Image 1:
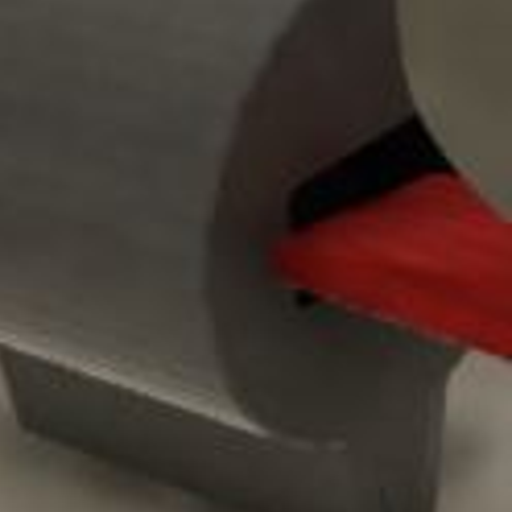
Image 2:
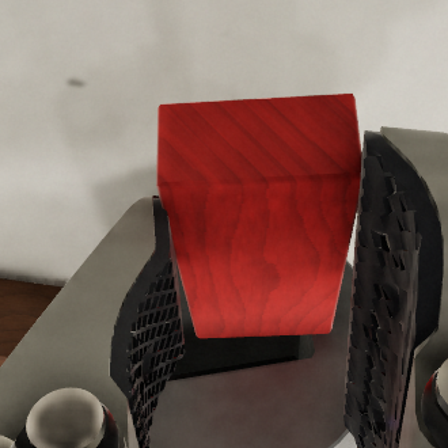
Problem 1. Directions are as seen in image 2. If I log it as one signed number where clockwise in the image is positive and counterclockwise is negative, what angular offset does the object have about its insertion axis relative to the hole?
8°
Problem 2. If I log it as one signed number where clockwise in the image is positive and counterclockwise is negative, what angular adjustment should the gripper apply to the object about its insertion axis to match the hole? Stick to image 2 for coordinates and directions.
-8°
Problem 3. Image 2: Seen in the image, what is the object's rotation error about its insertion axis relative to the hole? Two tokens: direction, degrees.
clockwise 8
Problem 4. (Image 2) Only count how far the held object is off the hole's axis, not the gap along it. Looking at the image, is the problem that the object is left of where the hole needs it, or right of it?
It's right of it.
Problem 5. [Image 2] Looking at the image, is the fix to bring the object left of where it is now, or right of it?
The fix is to bring it left.
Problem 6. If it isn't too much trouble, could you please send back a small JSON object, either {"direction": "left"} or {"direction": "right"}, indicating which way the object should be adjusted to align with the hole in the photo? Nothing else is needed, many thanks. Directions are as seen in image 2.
{"direction": "left"}
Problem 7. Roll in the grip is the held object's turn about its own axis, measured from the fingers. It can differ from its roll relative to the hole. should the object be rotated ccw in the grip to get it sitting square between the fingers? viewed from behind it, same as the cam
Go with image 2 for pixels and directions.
no
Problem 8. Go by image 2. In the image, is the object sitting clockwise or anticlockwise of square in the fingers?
anticlockwise
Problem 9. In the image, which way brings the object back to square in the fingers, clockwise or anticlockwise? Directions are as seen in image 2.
clockwise
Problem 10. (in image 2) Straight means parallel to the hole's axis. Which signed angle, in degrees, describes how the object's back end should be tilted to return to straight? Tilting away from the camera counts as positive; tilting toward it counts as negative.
+2°
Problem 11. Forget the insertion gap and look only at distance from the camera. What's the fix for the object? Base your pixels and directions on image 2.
Move it toward the camera.
